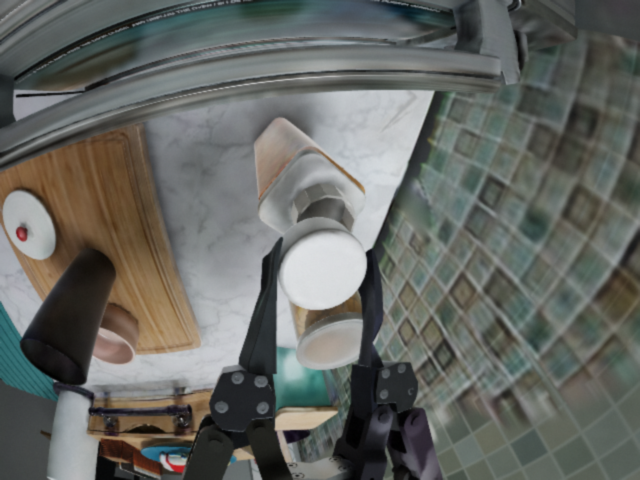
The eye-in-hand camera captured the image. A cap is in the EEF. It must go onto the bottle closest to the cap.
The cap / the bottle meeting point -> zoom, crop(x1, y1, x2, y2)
crop(230, 140, 390, 300)
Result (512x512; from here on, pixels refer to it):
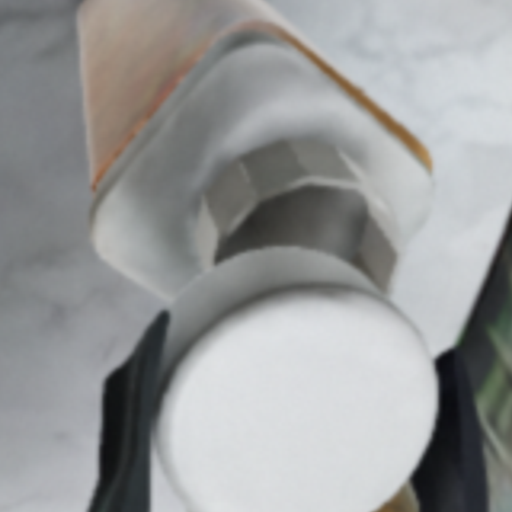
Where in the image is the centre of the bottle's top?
(309, 269)
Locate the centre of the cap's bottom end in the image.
(271, 370)
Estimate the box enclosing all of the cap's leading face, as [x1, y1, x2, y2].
[140, 244, 393, 482]
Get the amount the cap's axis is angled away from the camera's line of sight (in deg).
29.1
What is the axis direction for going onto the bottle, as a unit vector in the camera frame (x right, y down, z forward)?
[-0.24, -0.55, 0.80]
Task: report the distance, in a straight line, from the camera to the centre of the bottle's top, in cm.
16.1 cm
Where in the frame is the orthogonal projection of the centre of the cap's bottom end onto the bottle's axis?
(346, 341)
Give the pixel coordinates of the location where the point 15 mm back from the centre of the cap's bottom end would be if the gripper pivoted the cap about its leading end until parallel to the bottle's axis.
(294, 431)
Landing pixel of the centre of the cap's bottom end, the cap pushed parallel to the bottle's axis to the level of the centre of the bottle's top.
(242, 294)
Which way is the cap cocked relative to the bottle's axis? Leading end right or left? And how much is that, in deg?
5.1 degrees left
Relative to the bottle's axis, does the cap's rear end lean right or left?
Right
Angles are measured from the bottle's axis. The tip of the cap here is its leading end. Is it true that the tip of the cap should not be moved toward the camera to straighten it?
No
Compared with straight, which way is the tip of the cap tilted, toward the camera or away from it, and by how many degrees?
Away from the camera, 10.5°
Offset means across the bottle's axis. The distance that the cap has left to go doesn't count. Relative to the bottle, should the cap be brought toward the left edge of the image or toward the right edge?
It should be brought toward the right edge.
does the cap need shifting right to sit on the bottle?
yes
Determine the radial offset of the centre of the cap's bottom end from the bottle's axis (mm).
13
